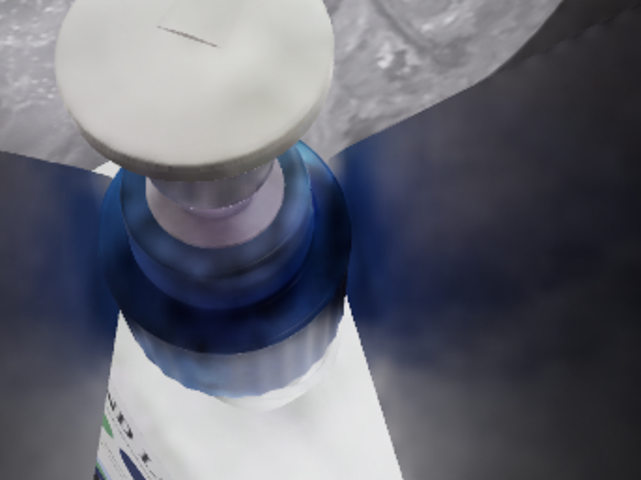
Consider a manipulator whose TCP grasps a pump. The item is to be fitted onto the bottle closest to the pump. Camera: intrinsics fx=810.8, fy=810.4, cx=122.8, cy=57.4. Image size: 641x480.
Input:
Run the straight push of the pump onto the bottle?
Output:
Not yet. Swing the pump's rear end 15.0° right and 4.0° down in the image, pivoting on its leading end. Shift the pump 12.1 mm right and 3.1 mm up in the image. Then guide it straight on.
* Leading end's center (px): (232, 285)
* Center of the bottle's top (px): (266, 316)
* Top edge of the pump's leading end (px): (225, 185)
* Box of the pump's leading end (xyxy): [123, 186, 345, 399]
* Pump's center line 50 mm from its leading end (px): (199, 85)
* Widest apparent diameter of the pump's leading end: 222 px
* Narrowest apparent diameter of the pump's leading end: 213 px
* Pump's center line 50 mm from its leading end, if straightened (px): (354, 117)
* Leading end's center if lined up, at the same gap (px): (315, 265)
